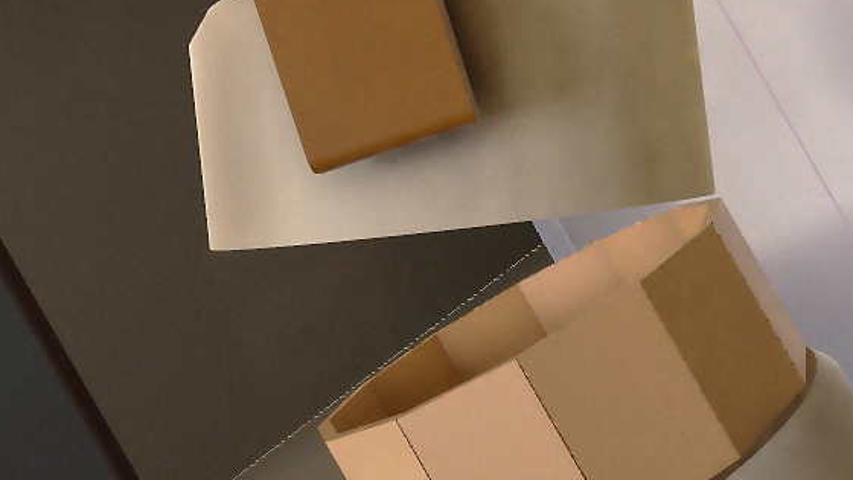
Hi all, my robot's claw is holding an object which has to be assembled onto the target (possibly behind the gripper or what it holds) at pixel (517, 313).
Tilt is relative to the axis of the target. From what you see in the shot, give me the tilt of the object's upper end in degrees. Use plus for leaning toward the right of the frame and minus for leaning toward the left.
24°
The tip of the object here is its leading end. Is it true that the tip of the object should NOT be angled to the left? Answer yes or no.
yes
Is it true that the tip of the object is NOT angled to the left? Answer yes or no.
no
